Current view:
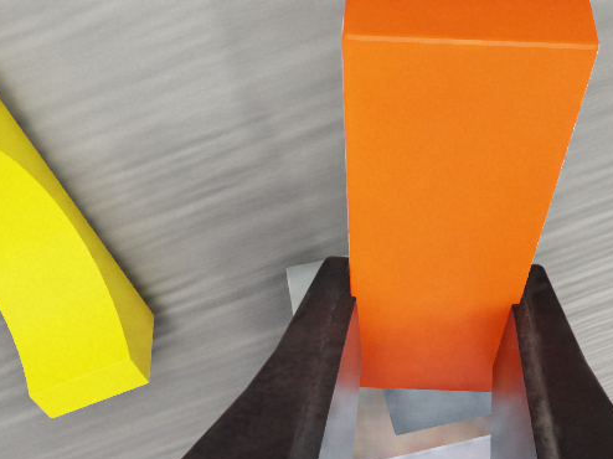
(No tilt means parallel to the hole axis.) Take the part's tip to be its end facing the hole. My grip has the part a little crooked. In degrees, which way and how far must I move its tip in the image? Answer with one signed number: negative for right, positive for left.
-7°

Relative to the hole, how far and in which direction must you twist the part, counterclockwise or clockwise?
Twist it 14° counterclockwise.

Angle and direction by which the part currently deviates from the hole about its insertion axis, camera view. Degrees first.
14° clockwise

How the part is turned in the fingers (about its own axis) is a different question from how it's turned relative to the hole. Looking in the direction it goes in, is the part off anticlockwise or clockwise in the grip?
anticlockwise

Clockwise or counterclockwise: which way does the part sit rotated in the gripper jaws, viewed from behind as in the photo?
Counterclockwise

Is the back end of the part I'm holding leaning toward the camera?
Yes.

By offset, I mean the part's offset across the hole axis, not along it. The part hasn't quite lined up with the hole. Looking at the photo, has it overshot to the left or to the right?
It has overshot to the left.
